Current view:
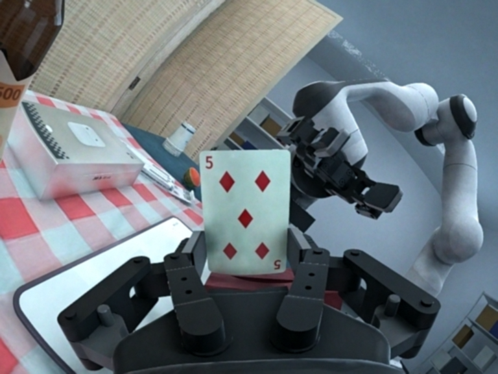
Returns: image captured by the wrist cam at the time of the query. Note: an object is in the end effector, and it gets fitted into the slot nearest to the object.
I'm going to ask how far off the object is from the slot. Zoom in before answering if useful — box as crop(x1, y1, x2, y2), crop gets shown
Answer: crop(130, 110, 390, 370)
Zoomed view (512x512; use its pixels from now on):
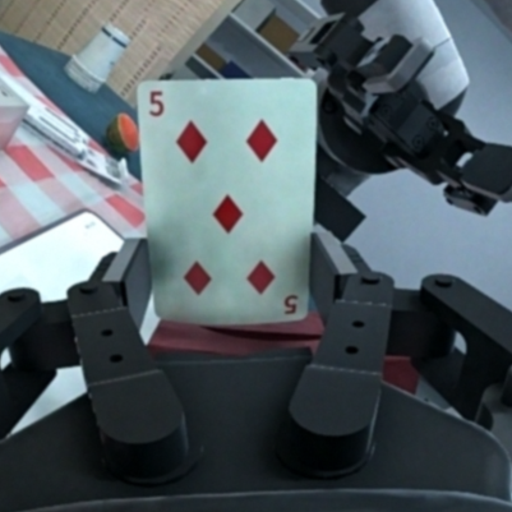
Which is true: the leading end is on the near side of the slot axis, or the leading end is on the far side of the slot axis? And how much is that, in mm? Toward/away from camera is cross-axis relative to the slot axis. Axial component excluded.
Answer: near side, 5 mm
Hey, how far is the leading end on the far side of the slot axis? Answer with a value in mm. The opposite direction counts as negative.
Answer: -5
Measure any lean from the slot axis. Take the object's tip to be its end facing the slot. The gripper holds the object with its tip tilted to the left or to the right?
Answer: The tip is tilted to the right.
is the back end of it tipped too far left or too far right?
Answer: left
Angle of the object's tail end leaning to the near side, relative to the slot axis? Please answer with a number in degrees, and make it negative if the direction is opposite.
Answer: 14
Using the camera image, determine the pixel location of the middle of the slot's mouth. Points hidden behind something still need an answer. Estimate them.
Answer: (280, 336)
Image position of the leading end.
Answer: (230, 322)
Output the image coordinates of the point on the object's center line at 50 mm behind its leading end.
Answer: (227, 193)
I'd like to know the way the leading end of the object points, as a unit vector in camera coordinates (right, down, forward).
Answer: [0.01, 0.97, 0.23]
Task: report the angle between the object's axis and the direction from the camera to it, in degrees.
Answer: 55°
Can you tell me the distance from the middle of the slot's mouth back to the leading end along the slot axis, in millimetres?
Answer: 6 mm
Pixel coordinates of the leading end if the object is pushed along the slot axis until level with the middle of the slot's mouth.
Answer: (229, 336)
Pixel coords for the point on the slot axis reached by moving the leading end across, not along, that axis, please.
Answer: (281, 322)
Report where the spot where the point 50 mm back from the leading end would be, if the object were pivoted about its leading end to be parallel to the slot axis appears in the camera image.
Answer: (241, 186)
